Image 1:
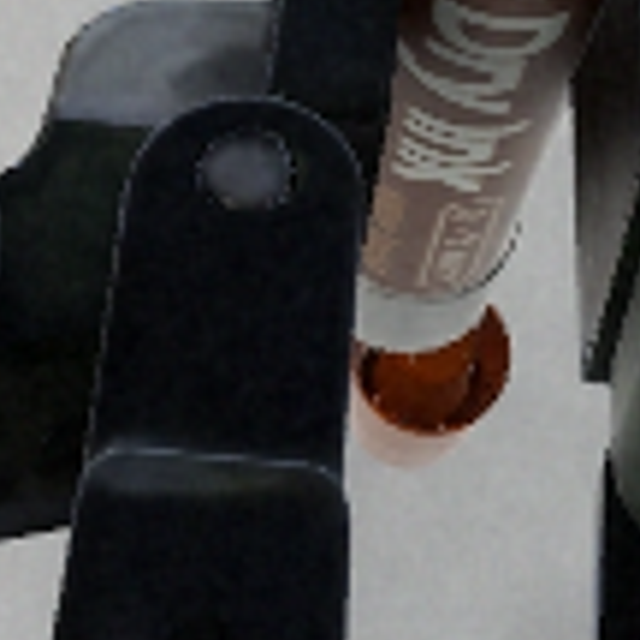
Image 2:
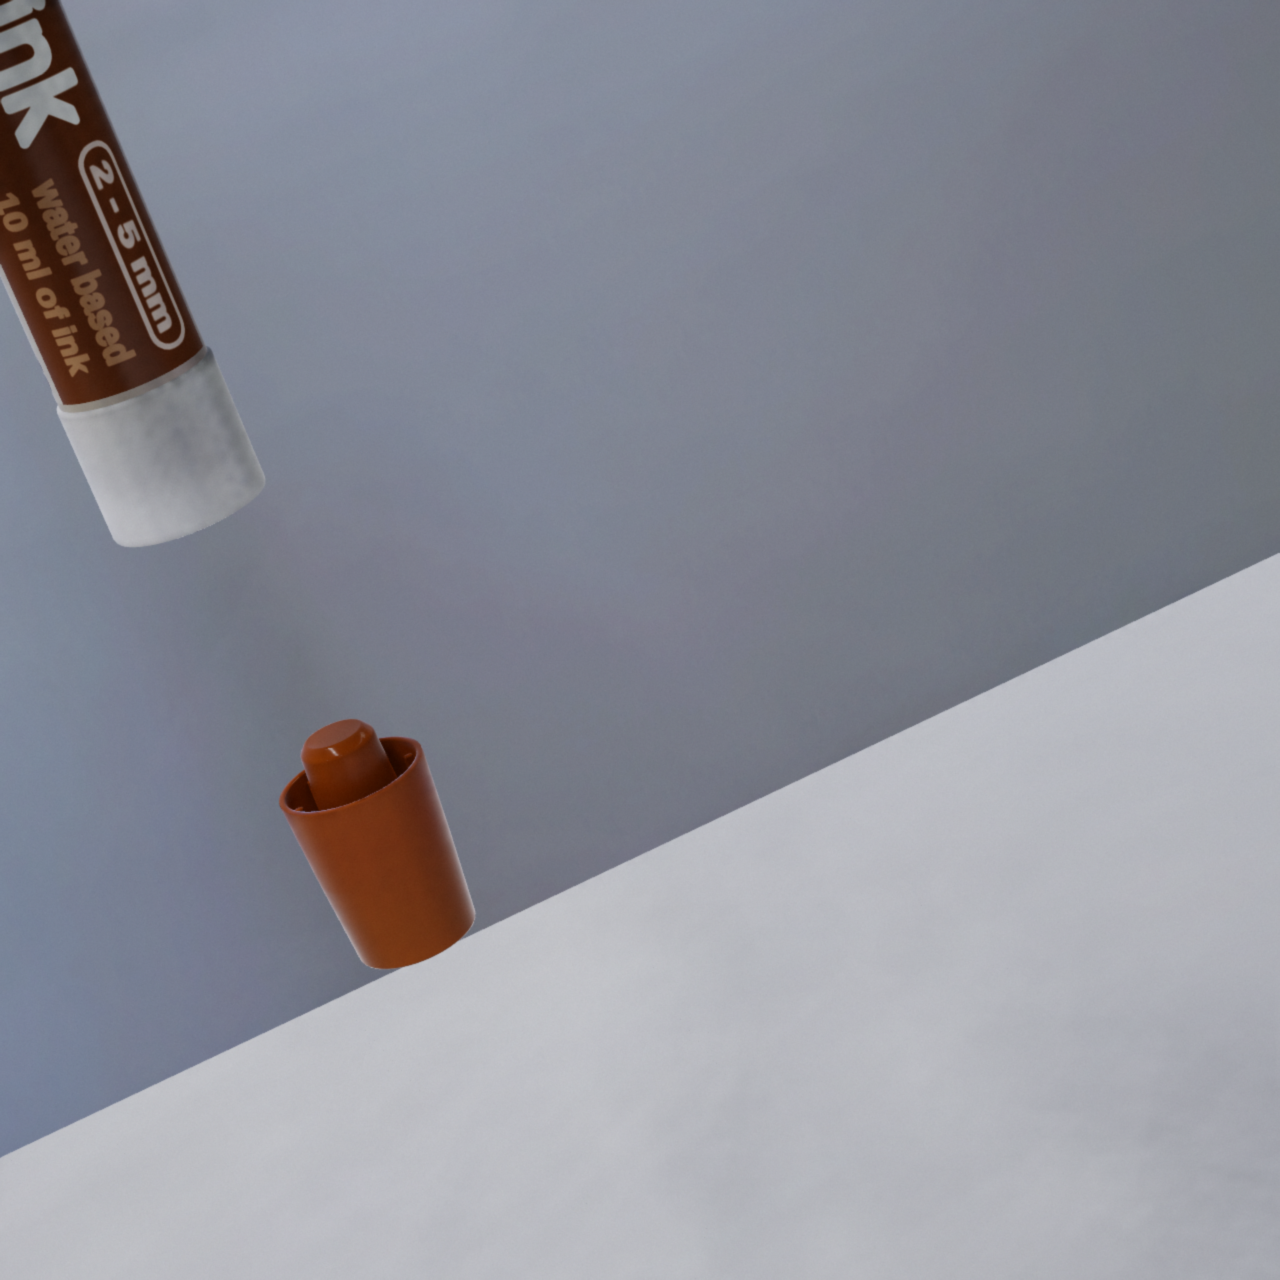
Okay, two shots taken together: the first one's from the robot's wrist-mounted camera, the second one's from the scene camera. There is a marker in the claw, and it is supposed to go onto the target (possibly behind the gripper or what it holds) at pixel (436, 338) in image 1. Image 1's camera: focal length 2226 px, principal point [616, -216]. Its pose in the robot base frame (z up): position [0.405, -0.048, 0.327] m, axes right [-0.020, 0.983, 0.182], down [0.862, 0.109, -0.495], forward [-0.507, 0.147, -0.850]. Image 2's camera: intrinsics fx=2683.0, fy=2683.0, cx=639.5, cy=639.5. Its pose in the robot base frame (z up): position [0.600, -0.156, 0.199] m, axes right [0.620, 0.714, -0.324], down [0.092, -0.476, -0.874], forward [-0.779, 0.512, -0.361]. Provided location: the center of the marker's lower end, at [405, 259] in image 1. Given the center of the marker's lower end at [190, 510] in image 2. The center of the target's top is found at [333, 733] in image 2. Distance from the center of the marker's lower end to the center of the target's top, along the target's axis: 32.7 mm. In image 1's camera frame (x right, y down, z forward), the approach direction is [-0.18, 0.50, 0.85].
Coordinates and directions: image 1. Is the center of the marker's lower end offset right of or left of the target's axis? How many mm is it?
6 mm left
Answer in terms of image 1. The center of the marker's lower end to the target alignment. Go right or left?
right
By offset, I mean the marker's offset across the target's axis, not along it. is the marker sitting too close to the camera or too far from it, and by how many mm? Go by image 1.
too close to the camera, 4 mm
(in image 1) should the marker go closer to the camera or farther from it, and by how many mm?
farther from the camera, 4 mm
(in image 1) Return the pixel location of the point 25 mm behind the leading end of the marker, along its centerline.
[432, 170]
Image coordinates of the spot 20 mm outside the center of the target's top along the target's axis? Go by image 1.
[458, 281]
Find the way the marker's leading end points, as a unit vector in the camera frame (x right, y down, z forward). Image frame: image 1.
[-0.18, 0.49, 0.86]
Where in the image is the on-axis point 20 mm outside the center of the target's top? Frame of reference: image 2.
[269, 583]
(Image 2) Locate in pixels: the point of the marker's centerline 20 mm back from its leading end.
[119, 345]
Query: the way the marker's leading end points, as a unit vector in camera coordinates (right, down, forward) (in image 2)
[0.32, 0.87, 0.37]
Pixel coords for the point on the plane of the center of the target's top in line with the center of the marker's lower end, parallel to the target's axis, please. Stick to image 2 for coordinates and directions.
[300, 764]
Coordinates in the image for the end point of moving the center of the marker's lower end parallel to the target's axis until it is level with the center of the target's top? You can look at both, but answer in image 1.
[374, 356]
